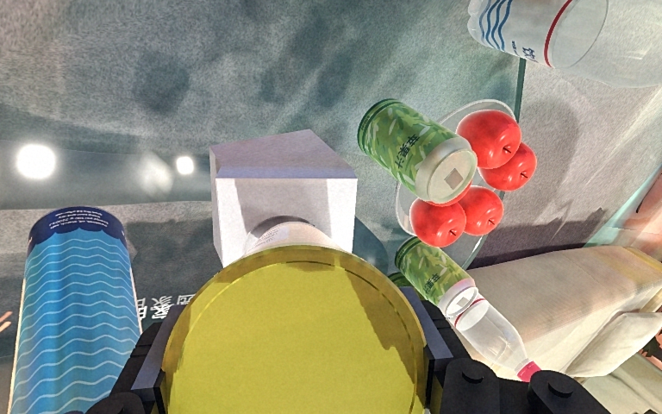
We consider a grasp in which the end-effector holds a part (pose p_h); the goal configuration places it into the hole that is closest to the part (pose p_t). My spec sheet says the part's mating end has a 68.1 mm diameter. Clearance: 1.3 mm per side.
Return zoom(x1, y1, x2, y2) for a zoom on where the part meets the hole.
zoom(120, 54, 480, 414)
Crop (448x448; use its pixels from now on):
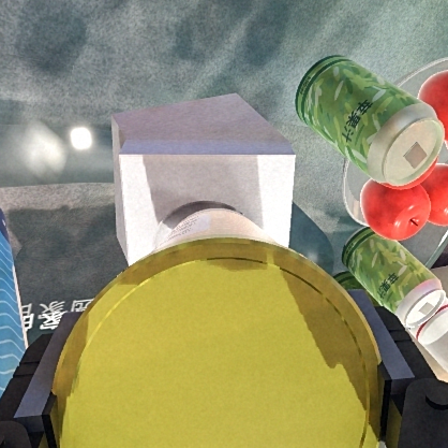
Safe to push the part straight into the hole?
Not yet. Tilt the part's rear end 24.4° away from the viewer, pivoting on its leading end. Move the part 7 mm to the left. Then guide it straight in.
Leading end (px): [216, 261]
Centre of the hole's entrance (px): [205, 248]
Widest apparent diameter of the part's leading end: 108 px
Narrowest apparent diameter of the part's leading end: 105 px
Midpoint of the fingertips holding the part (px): [219, 328]
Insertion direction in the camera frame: [-0.11, -0.41, 0.90]
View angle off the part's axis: 8.7°
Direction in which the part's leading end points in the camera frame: [-0.11, 0.00, 0.99]
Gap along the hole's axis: 16 mm
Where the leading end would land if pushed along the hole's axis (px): [216, 248]
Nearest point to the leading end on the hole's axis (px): [205, 261]
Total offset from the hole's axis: 7 mm
